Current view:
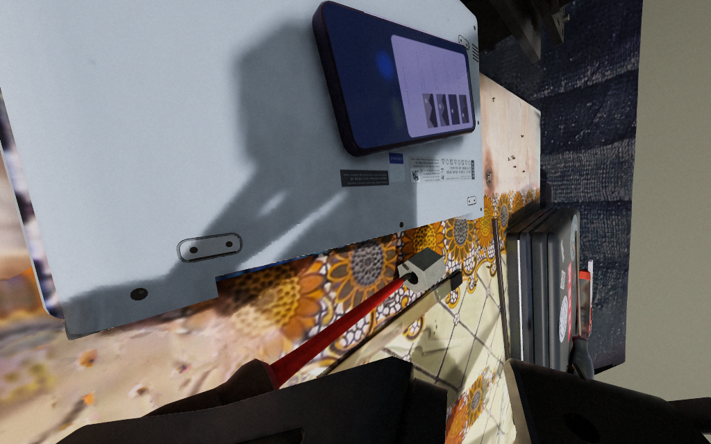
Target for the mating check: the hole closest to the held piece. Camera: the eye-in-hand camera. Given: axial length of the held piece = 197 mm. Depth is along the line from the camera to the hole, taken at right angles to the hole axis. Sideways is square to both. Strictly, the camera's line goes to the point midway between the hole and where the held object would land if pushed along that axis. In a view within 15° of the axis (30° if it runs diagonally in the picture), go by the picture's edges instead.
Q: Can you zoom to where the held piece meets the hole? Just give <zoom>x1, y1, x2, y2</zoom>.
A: <zoom>350, 210, 450, 310</zoom>
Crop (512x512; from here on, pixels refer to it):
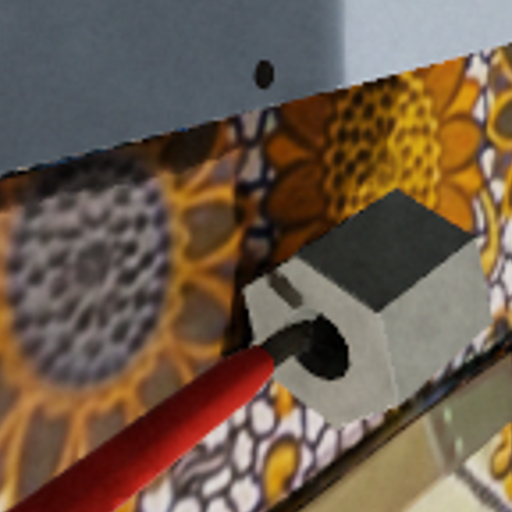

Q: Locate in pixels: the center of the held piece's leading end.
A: (311, 323)

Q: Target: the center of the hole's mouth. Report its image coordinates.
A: (315, 344)

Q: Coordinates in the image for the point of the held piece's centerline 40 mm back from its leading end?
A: (141, 443)

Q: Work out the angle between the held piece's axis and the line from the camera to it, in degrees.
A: 38.7 degrees

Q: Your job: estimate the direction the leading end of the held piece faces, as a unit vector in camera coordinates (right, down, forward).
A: [0.69, -0.19, 0.69]

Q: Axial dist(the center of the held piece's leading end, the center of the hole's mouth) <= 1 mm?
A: yes

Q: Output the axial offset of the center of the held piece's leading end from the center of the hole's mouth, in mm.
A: 0.3 mm

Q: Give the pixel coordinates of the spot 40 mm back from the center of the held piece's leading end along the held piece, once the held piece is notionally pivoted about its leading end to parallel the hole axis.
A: (118, 466)

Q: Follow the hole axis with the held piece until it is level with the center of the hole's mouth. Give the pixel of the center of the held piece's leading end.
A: (312, 322)

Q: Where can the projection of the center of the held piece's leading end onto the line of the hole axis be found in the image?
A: (314, 345)

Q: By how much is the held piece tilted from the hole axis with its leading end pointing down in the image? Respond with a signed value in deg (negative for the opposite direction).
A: 0.7

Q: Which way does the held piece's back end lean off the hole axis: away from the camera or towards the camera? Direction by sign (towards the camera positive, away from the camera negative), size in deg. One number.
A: 9.5

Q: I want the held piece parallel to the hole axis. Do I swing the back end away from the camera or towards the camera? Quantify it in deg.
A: away, 9.5 degrees

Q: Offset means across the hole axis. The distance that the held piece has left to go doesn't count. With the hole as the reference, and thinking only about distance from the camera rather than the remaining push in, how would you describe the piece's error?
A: Closer to the camera than the target

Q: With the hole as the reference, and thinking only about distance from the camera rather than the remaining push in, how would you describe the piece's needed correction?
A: Further from the camera
